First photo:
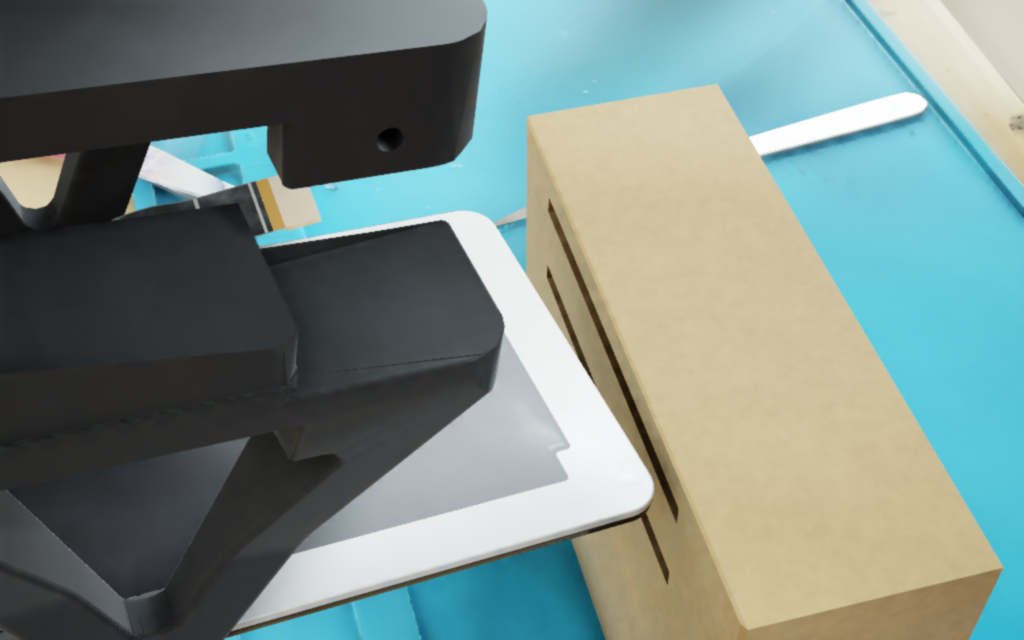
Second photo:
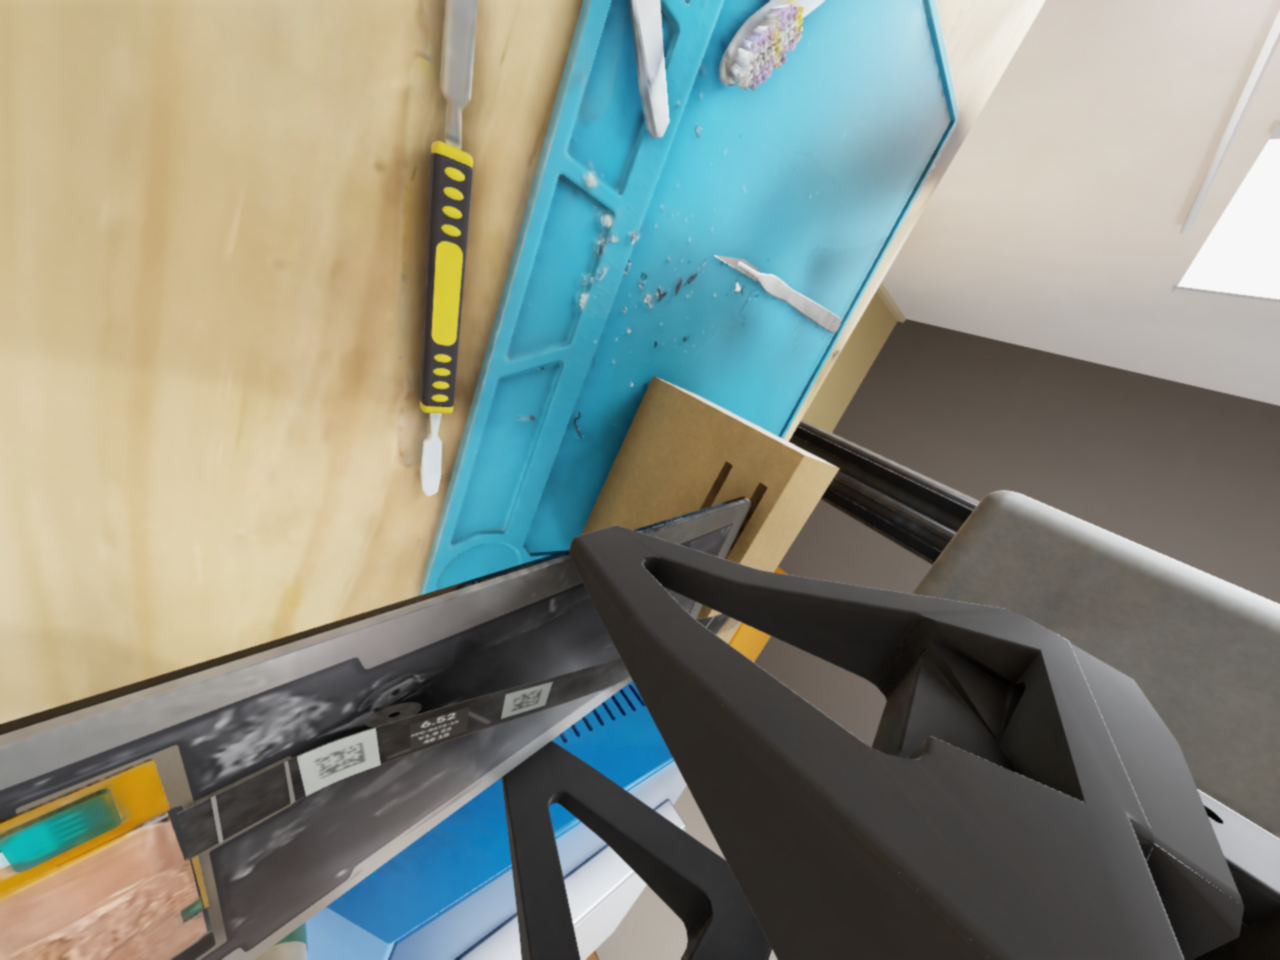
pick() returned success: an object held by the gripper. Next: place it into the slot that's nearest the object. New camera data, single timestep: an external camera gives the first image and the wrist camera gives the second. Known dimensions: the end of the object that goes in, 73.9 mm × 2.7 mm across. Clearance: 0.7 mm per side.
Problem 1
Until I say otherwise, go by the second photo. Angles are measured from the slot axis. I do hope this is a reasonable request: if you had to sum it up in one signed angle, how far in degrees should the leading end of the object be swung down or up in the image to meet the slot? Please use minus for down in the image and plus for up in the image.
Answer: -12°

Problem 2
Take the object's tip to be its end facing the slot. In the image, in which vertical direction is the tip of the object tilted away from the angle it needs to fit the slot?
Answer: Up

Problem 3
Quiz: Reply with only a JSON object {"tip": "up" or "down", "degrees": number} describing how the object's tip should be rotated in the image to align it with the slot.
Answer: {"tip": "down", "degrees": 12}

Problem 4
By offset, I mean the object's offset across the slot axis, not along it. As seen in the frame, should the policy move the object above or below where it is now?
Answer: Above

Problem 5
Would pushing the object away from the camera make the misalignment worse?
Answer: No

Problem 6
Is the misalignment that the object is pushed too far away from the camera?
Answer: No
